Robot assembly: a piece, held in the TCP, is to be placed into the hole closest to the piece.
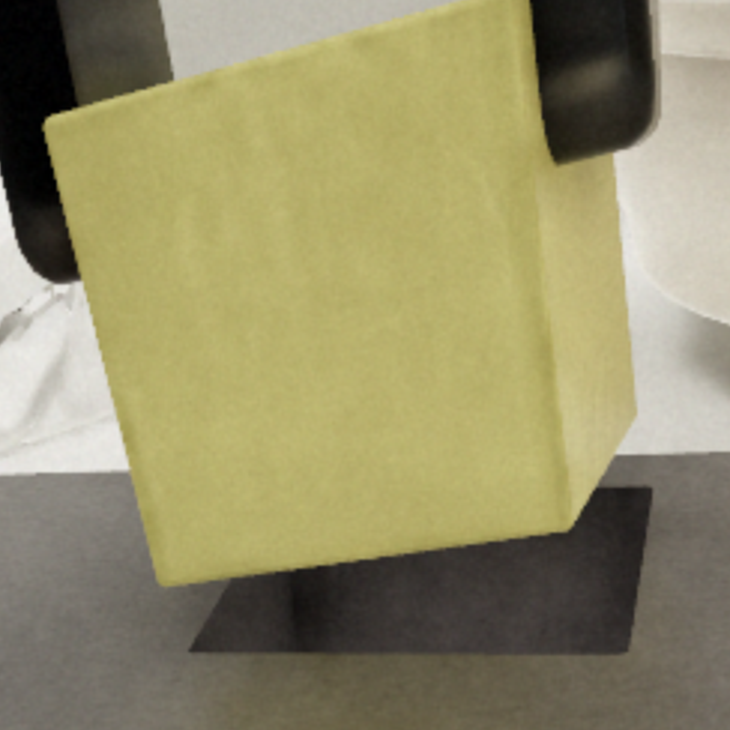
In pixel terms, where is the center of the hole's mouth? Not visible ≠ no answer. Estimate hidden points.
(433, 564)
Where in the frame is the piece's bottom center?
(407, 501)
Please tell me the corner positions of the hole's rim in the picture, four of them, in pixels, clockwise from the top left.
(282, 495), (654, 485), (628, 654), (186, 653)
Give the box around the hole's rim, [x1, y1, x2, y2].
[186, 485, 654, 654]
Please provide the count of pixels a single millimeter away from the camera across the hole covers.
5.0
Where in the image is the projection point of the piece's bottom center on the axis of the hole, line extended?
(431, 493)
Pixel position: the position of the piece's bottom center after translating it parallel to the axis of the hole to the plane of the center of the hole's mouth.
(410, 573)
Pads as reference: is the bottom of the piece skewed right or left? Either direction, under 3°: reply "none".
none
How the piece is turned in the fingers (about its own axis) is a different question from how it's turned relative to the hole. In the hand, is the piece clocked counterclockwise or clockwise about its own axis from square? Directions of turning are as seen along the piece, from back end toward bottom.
clockwise
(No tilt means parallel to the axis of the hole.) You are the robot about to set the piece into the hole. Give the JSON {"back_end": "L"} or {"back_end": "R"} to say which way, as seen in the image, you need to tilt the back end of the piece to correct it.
{"back_end": "R"}
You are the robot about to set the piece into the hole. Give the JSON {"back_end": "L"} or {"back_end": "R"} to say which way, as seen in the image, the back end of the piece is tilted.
{"back_end": "L"}
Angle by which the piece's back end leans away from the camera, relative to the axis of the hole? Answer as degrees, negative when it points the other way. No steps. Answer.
7.1
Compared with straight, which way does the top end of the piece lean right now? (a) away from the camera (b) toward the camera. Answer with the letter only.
a
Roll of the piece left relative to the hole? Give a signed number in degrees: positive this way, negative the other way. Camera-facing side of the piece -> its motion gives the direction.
4.4
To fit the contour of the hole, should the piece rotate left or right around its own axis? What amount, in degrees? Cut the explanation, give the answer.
right, 4.4°
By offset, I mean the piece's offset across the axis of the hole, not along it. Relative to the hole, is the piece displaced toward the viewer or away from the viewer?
Toward the viewer
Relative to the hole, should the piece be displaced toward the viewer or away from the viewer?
Away from the viewer
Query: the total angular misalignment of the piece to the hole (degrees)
10.0°
